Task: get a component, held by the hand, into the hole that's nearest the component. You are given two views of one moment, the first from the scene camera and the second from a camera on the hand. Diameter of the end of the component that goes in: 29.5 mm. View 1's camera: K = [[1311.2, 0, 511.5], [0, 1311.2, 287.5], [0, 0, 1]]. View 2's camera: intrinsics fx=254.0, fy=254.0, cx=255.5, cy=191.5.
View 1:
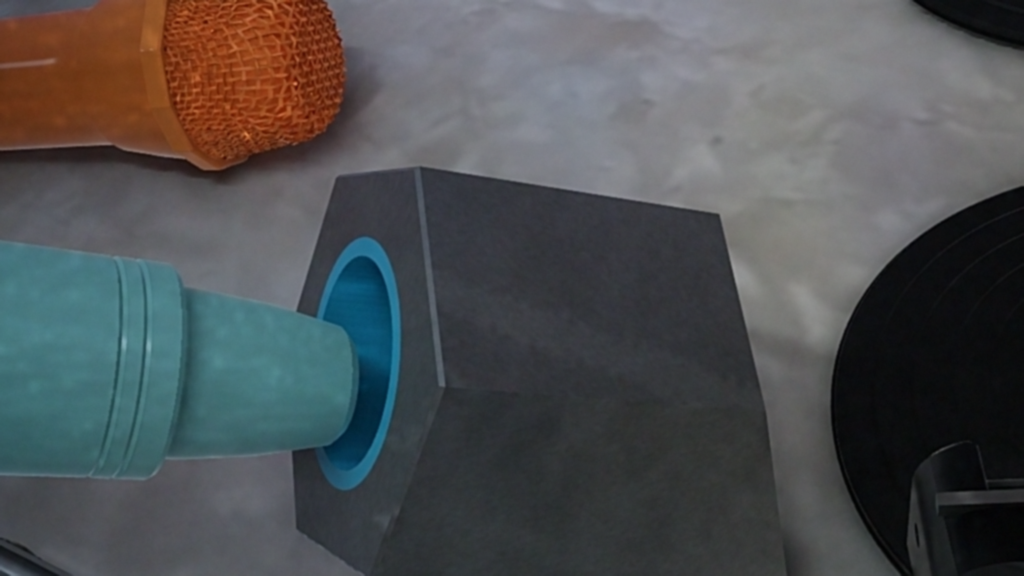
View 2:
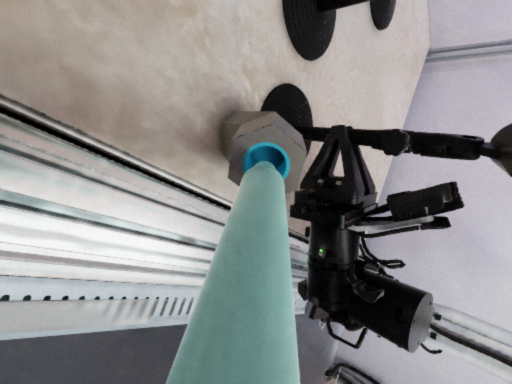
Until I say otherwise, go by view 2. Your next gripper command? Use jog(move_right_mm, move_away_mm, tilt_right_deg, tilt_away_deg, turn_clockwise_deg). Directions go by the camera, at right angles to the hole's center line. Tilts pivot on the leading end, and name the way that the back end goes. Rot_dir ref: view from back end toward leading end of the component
jog(0.4, -3.8, 0, 1, 0)
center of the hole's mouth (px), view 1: (350, 362)
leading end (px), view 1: (340, 386)
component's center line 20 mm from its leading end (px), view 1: (203, 374)
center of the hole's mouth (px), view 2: (265, 165)
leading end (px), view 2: (264, 170)
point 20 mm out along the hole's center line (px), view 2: (264, 175)
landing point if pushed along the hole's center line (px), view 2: (264, 170)
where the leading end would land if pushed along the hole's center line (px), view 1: (352, 386)
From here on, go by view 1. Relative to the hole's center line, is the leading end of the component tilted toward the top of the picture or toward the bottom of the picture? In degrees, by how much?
down, 0.6 degrees
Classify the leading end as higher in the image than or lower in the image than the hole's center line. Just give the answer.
lower
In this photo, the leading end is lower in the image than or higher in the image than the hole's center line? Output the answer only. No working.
lower
